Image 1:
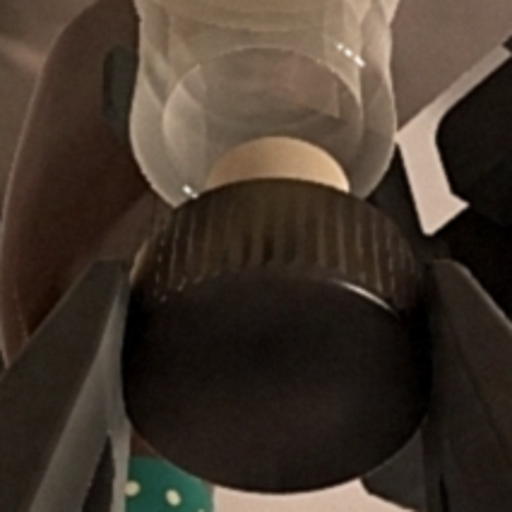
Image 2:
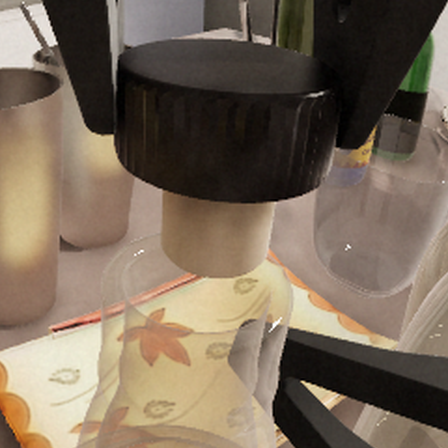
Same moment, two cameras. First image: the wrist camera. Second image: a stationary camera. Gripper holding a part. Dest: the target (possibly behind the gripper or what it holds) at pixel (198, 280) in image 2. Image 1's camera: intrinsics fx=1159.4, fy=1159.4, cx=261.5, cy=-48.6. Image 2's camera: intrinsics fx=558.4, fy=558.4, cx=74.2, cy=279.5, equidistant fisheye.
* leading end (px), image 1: [276, 189]
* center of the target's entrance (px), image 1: [262, 136]
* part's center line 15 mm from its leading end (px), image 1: [276, 290]
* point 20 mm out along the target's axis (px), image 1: [260, 263]
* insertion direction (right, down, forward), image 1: [0.01, -0.47, 0.88]
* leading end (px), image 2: [213, 249]
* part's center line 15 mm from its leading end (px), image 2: [222, 153]
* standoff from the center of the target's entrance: 6.9 mm
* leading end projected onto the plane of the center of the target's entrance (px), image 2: [209, 287]
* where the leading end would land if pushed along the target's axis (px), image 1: [276, 149]
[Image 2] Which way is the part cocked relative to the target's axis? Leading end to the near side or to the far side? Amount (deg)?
0.6° to the near side
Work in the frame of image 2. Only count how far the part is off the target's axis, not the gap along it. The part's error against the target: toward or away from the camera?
Toward
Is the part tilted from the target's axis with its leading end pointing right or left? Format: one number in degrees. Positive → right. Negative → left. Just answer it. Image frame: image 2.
0.2
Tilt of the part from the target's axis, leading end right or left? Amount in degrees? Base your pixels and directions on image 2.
0.2° right
